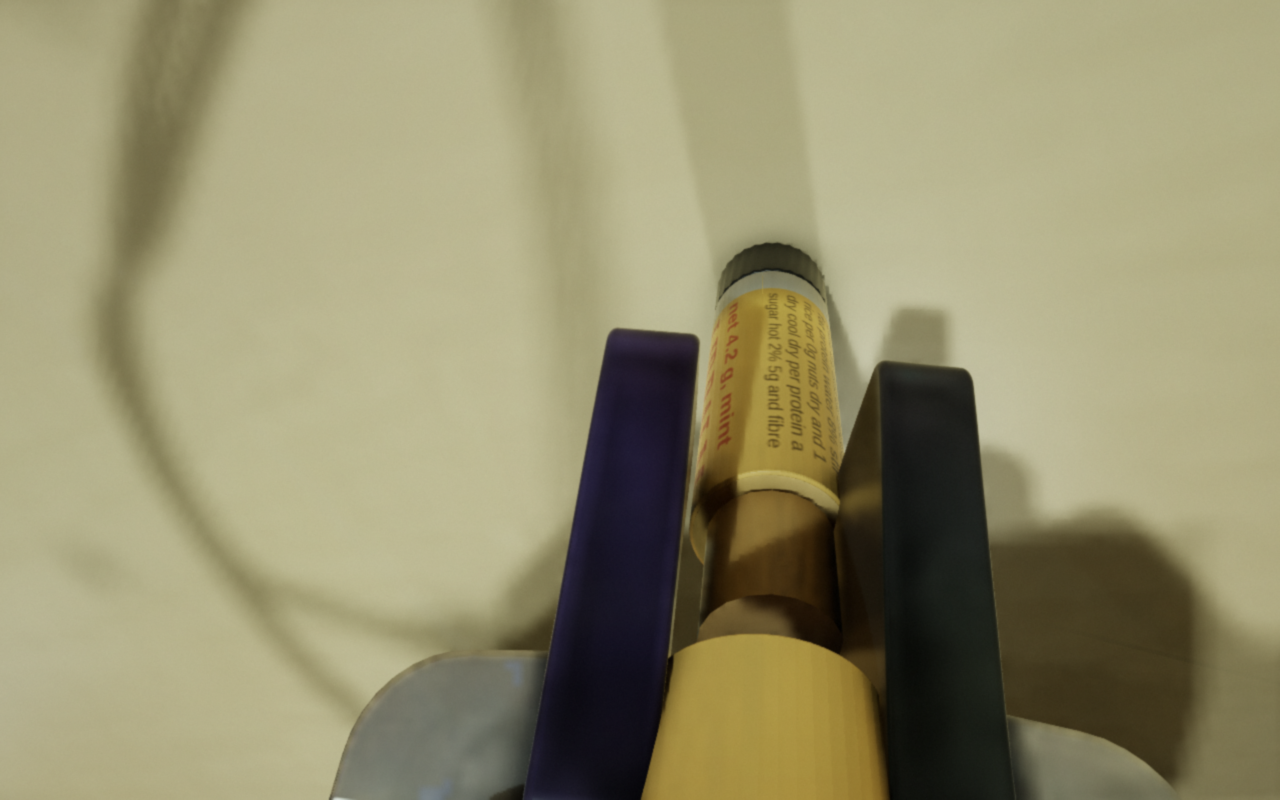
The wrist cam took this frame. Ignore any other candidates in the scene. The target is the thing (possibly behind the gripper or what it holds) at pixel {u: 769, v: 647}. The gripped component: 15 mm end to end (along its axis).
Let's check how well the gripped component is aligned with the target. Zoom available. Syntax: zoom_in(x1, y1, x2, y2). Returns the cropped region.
zoom_in(370, 240, 930, 800)
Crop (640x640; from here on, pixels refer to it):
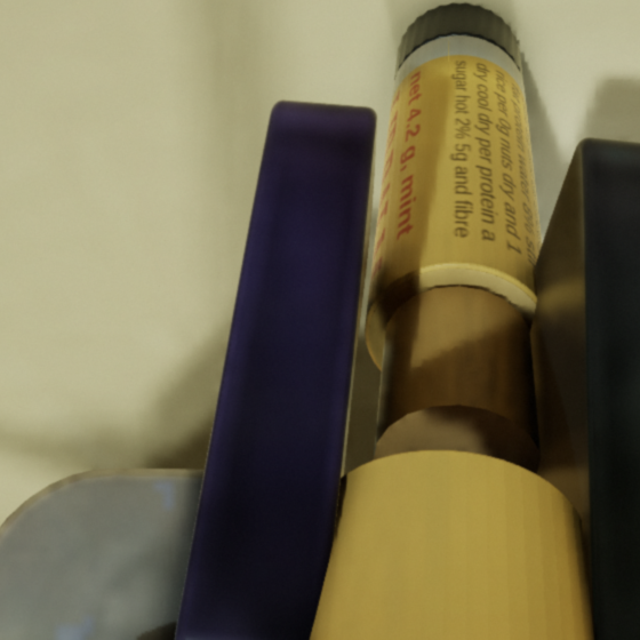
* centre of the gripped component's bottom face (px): [447, 533]
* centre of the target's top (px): [456, 465]
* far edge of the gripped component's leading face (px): [447, 610]
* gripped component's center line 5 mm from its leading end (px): [446, 614]
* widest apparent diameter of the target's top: 168 px
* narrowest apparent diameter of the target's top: 114 px
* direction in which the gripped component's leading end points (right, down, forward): [0.13, -0.58, 0.80]
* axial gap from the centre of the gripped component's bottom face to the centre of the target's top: 11.0 mm
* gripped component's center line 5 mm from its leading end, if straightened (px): [446, 611]
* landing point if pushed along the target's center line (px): [449, 397]
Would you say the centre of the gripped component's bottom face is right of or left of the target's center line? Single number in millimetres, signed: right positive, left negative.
-0.5
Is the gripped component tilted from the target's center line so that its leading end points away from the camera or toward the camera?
toward
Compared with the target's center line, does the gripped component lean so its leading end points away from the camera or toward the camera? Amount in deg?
toward, 3.2°
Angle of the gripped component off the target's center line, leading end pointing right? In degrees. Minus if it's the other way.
0.4
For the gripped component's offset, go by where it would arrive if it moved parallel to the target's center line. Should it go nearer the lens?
No
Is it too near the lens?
Yes
